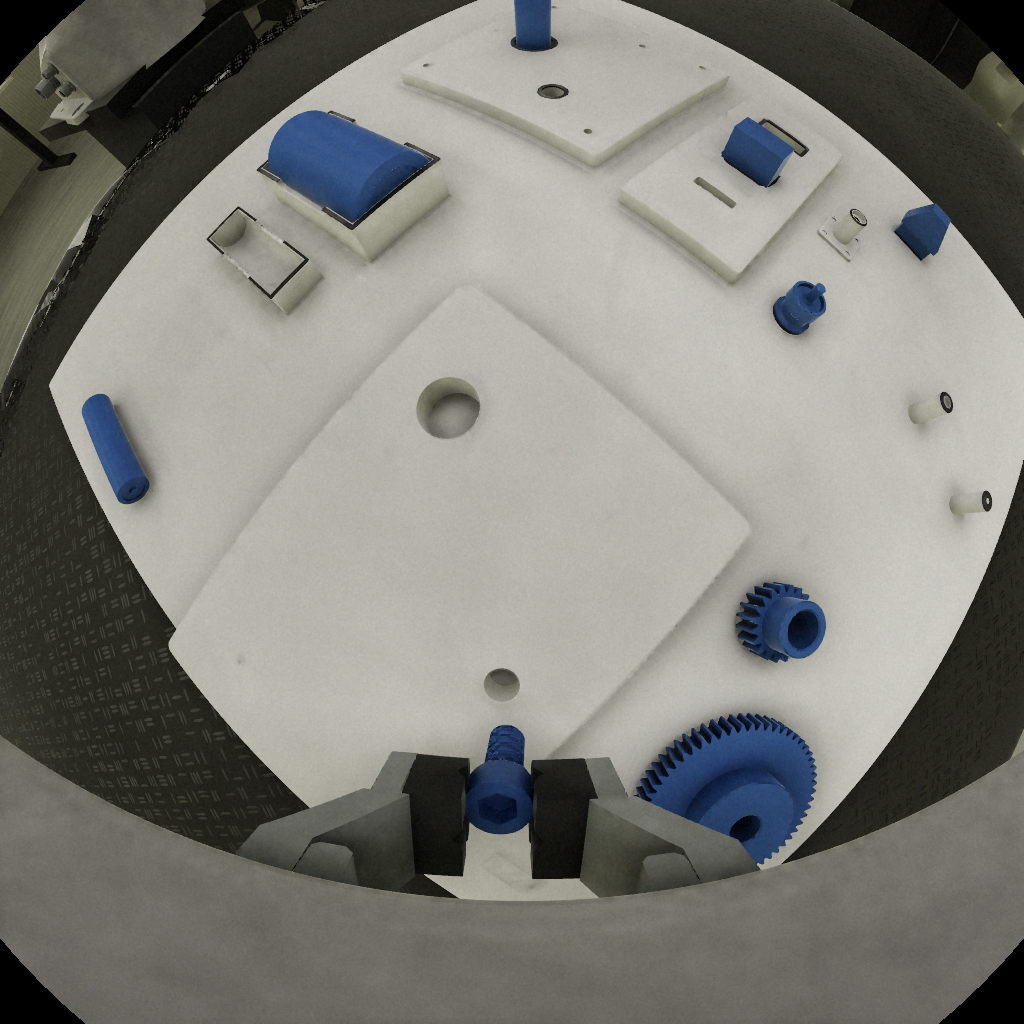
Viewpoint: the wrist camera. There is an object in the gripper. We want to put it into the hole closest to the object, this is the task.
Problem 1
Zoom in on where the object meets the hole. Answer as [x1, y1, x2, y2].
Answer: [410, 640, 610, 840]
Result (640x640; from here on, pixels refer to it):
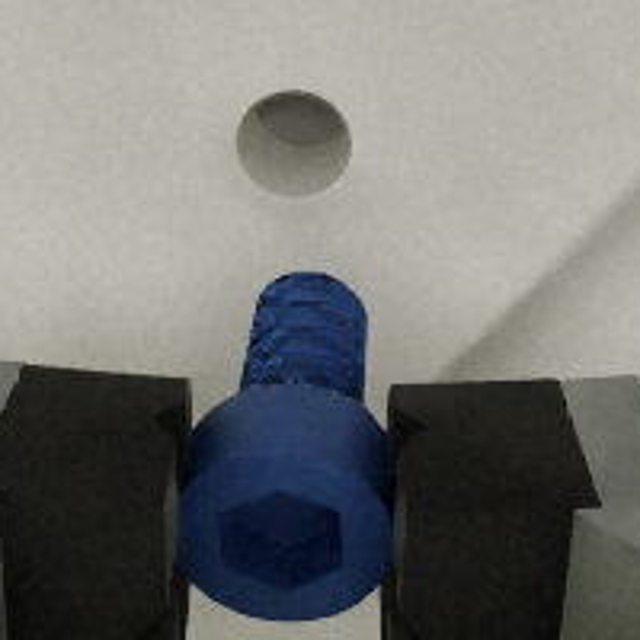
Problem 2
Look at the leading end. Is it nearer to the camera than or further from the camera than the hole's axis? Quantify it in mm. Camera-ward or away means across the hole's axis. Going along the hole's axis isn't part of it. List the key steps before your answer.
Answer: Leading end at (311, 317), hole at (293, 145)
Gap along the axis ≈ 14.1 mm
Pushed straight in, it lands at (321, 247)
Its miss has a component of 96.4 px further from the camera
Scale that way ≈ 11.4 px/mm
Offset = 96.4 / 11.4 = 8.5 mm
So: Further, 8.5 mm
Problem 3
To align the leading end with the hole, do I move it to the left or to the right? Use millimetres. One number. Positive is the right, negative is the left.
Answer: -3.6
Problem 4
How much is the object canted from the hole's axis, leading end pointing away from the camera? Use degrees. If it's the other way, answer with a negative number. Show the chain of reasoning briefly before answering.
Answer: If it were straight, the object would be seen about 25° from end-on
It's seen about 28° from end-on
Its rear end leans 28 - 25 = 3° further from the camera, so its leading end points nearer to the camera
So: -3
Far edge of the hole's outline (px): (284, 196)
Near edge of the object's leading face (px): (320, 268)
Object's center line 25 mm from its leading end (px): (285, 512)
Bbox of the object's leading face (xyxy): [255, 268, 367, 364]
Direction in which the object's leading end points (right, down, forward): [0.05, 0.01, 1.00]
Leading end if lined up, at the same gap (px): (280, 204)
